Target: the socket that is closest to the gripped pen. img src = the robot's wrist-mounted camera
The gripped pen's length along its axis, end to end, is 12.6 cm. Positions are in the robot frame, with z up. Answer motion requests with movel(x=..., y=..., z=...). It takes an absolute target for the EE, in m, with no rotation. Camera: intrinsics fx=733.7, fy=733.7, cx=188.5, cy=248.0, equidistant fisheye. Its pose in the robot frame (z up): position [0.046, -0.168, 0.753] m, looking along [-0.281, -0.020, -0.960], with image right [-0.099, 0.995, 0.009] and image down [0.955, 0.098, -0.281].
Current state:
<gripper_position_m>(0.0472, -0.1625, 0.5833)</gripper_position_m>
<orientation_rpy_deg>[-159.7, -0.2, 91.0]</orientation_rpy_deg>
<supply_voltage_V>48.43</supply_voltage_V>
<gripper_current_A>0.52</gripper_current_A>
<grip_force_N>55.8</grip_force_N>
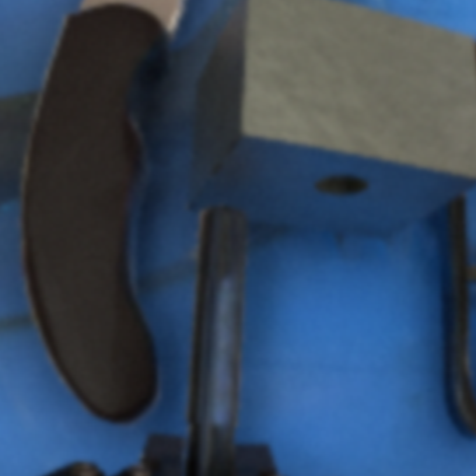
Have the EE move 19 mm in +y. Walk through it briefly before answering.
Now at (0.0472, -0.1625, 0.5833)
Move by (0.0000, 0.0190, 0.0000)
x: 0.0472 + 0.0000 = 0.0472
y: -0.1625 + 0.0190 = -0.1435
z: 0.5833 + 0.0000 = 0.5833
So: movel(x=0.0472, y=-0.1435, z=0.5833)
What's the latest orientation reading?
[-159.7, -0.2, 91.0]
